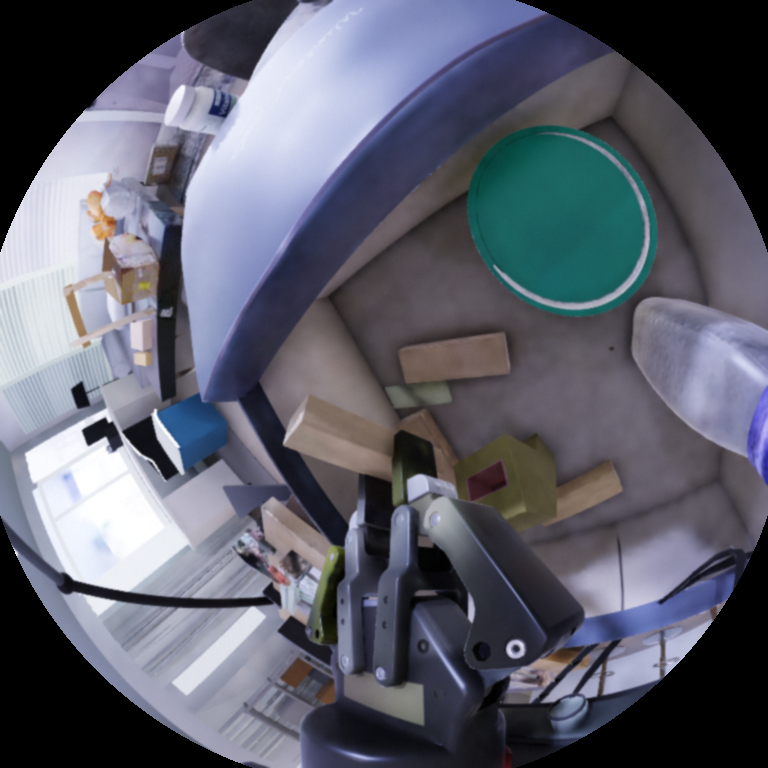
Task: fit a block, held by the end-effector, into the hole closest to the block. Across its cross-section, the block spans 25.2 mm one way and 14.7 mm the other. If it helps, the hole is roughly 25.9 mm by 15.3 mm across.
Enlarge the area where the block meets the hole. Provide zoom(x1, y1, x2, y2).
zoom(220, 310, 520, 610)
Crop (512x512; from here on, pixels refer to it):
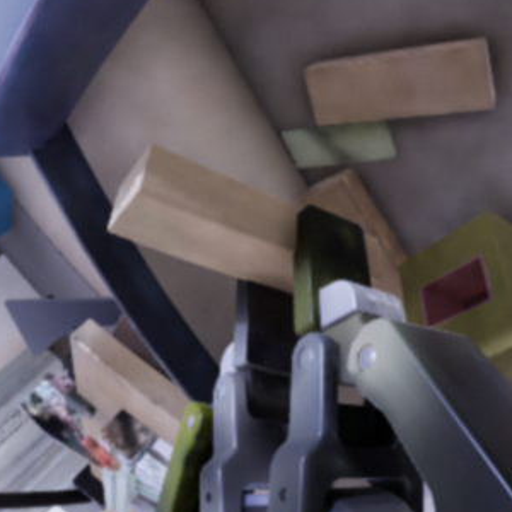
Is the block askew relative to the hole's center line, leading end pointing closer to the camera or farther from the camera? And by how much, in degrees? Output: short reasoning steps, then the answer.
Leading end at (353, 273)
50 mm back along its center line: (213, 223)
If it were straight, that would be at (215, 223)
The difference has a component of 1.3 px farther from the camera
At about 1.36 px/mm, that's 1.3 / 1.36 = 1.0 mm
Its tail end leans asin(1.0 / 50) = 1° that way, so its leading end points closer to the camera
Answer: 1° closer
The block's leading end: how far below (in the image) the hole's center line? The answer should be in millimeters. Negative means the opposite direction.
4.0
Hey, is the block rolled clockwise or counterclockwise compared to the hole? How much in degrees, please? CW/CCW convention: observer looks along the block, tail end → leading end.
4° clockwise
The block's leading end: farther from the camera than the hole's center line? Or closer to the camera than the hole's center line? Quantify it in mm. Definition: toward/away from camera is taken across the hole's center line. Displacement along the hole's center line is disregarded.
16.1 mm farther
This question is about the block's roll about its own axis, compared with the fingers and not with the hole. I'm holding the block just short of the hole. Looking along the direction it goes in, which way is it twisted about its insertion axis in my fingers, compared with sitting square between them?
Clockwise
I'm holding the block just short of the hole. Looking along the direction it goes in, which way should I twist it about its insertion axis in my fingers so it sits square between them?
Counterclockwise
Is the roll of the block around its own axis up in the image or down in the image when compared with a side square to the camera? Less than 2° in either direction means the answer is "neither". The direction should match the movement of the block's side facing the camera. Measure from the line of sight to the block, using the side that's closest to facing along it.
Up
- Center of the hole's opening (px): (453, 293)
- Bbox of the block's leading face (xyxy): [328, 238, 382, 305]
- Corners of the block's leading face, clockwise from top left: (328, 266), (379, 238), (382, 280), (328, 305)
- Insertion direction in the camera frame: [0.82, 0.41, 0.41]
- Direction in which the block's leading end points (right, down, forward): [0.83, 0.41, 0.39]
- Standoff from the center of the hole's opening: 31.7 mm
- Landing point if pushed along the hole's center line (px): (417, 293)
